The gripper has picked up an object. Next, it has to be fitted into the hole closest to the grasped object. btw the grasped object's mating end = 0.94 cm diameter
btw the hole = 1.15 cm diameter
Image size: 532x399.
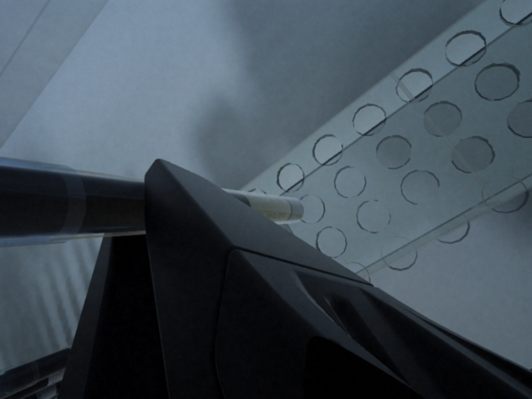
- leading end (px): (293, 210)
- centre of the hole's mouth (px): (309, 209)
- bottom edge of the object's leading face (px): (293, 223)
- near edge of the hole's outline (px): (324, 209)
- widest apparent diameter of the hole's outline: 29 px
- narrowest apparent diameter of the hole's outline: 28 px
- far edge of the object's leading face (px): (281, 210)
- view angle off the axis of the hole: 18.1°
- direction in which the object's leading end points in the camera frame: [0.44, 0.04, 0.90]
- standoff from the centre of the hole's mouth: 10.6 mm
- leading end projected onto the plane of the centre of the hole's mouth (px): (302, 210)
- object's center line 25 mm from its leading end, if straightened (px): (264, 210)
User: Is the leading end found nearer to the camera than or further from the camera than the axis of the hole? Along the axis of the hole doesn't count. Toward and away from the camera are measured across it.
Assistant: further
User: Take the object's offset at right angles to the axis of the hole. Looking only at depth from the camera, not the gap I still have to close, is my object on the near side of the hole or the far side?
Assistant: It's on the far side.
